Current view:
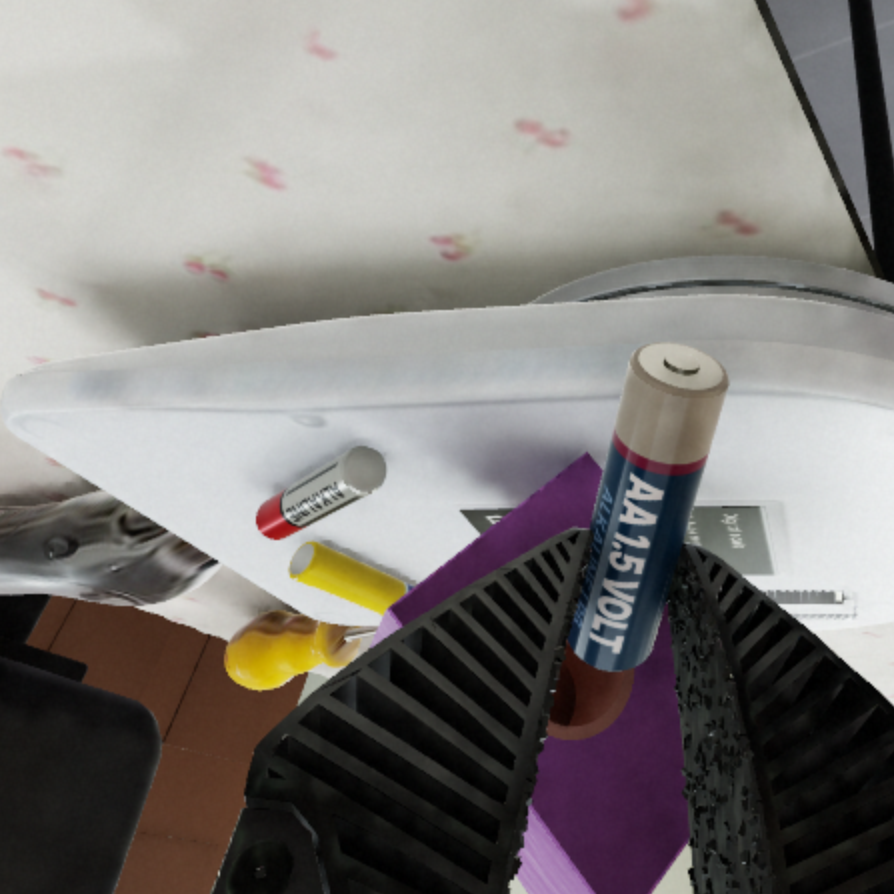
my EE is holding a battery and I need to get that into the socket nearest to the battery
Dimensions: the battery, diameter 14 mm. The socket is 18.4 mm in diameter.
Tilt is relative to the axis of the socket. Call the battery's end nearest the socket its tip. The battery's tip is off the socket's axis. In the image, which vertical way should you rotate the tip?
Up
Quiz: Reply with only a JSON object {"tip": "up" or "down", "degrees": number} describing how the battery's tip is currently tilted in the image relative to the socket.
{"tip": "down", "degrees": 29.2}
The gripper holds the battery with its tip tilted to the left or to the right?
The tip is tilted to the right.
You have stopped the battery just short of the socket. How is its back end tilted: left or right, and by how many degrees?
Left, 6.1°
